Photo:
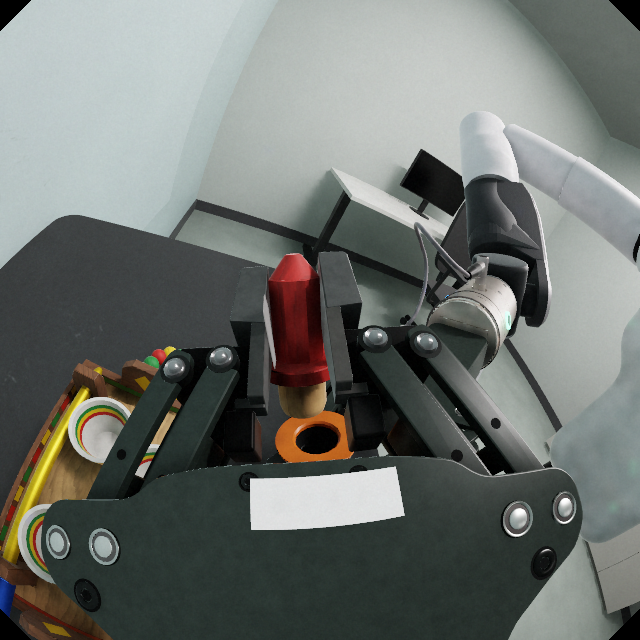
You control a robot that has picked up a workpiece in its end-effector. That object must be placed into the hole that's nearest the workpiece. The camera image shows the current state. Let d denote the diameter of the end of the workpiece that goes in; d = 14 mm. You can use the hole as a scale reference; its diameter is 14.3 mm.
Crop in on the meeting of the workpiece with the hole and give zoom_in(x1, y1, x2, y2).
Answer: zoom_in(200, 220, 520, 540)
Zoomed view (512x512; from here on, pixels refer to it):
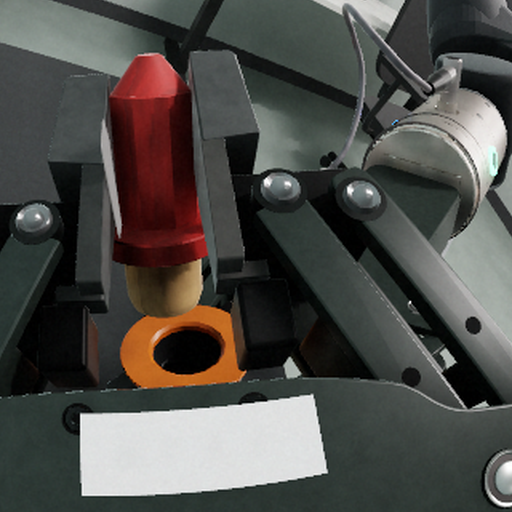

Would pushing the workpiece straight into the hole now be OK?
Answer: Not yet. Swing the workpiece's rear end 6 degrees nearer to the camera, pivoting on its leading end. Move the workpiece 3.1 mm to the right. Then push it straight in.
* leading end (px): [165, 300]
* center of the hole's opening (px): [186, 346]
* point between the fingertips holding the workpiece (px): [149, 90]
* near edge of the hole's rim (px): [189, 373]
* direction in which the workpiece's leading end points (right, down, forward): [0.04, 0.95, 0.29]
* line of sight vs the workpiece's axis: 56 degrees
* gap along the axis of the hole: 13.3 mm
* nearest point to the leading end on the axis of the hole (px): [182, 298]
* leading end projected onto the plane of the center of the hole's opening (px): [171, 348]
